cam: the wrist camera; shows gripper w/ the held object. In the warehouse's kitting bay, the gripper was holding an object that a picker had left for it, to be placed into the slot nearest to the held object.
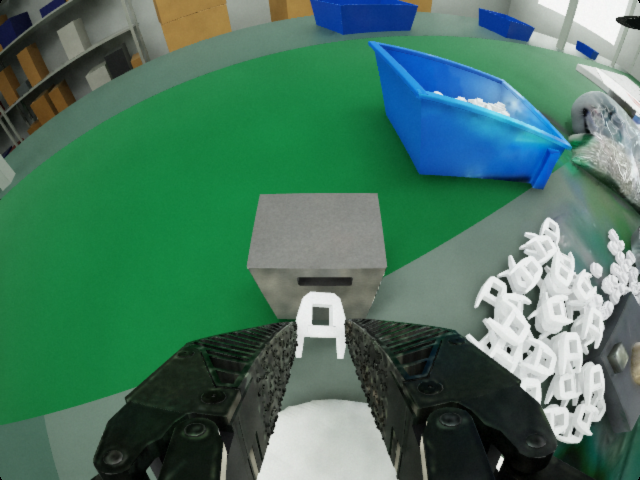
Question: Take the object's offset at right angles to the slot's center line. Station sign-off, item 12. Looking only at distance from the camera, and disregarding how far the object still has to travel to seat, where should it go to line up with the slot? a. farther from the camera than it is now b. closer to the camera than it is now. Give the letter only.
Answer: b
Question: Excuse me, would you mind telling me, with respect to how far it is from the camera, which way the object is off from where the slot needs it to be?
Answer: Too far from the camera
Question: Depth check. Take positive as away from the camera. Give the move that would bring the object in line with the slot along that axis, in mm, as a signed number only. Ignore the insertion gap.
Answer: -3.8
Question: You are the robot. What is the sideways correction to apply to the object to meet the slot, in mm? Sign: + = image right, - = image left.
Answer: +1.6 mm
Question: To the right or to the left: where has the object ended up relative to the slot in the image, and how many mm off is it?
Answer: To the left, 1.6 mm
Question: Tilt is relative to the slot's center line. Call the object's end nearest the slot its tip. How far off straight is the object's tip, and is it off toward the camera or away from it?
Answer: 7°, toward the camera
